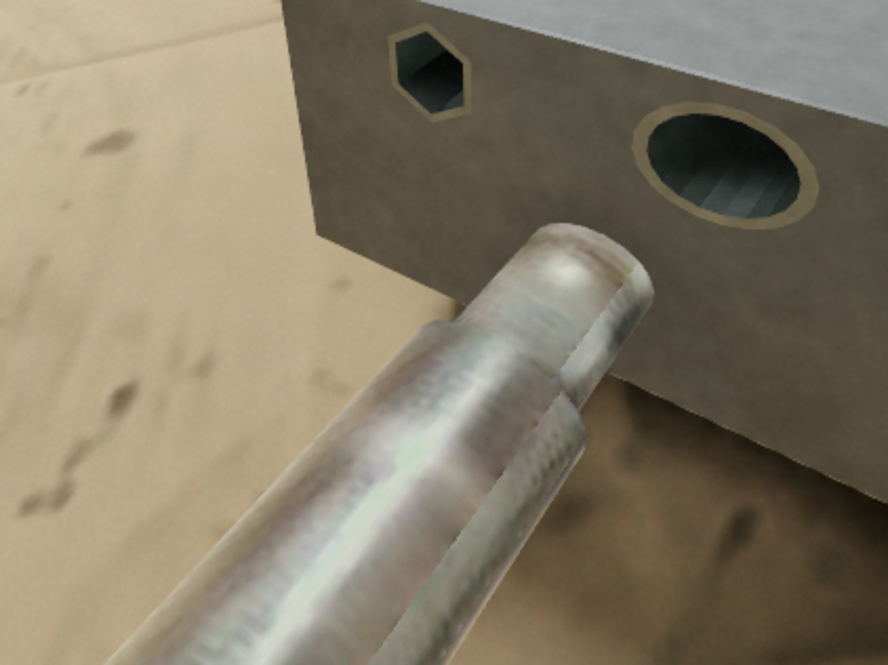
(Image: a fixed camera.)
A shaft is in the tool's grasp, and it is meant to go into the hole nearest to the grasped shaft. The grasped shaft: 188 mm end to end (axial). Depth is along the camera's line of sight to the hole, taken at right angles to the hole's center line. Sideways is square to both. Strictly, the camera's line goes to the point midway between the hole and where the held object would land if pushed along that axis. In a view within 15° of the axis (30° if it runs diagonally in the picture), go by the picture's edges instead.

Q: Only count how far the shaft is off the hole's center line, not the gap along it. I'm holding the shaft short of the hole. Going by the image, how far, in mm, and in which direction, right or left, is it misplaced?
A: 3.7 mm, left

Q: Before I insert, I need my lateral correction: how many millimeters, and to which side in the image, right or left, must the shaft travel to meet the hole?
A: 3.7 mm, right

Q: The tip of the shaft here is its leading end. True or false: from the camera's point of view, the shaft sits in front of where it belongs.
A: True
